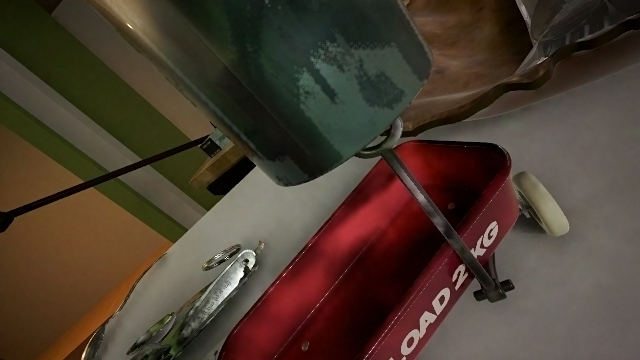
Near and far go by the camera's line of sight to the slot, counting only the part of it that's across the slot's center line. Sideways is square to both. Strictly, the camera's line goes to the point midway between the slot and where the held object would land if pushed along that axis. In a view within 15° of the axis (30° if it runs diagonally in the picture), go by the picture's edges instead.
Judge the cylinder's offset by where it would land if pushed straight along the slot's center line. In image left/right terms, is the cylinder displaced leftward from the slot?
No
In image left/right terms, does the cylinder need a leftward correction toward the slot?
Yes
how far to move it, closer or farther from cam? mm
farther, 19.9 mm
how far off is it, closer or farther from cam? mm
closer, 19.9 mm
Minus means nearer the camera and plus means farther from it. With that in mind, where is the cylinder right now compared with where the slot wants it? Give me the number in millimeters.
-19.9 mm
